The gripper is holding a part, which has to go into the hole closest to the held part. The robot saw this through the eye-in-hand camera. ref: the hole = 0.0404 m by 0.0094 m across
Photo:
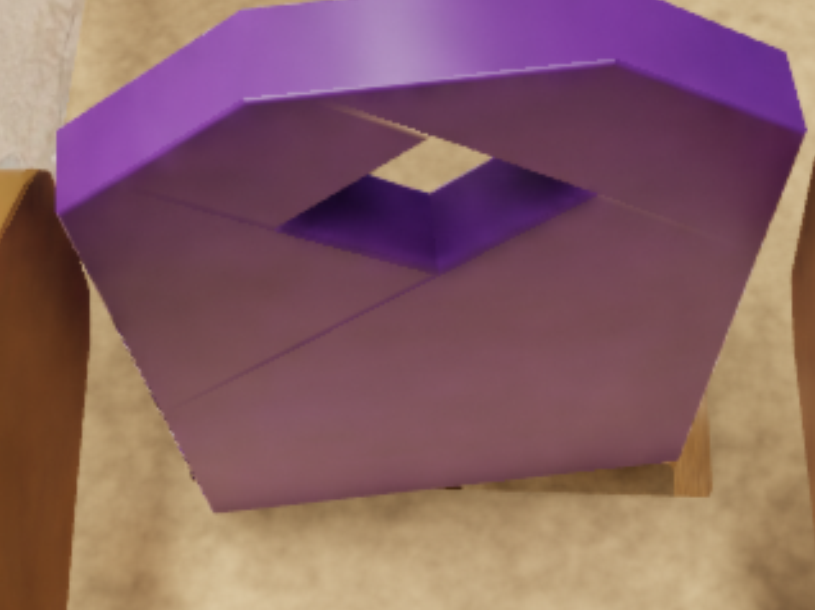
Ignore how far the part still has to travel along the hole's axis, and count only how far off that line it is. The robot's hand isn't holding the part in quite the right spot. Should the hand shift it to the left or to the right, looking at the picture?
It should shift it to the right.
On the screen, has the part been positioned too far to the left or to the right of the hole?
It has been positioned too far to the left.
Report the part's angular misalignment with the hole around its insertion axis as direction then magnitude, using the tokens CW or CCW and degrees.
CCW 8
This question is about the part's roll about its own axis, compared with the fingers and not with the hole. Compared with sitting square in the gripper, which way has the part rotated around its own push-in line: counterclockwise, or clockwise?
It has rotated counterclockwise, by 7 degrees.
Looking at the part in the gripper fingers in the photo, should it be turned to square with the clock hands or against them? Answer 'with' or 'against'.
with
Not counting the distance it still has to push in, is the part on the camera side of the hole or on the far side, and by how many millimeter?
On the camera side, 2 mm.
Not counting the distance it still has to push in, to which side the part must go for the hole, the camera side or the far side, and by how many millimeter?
To the far side, 2 mm.
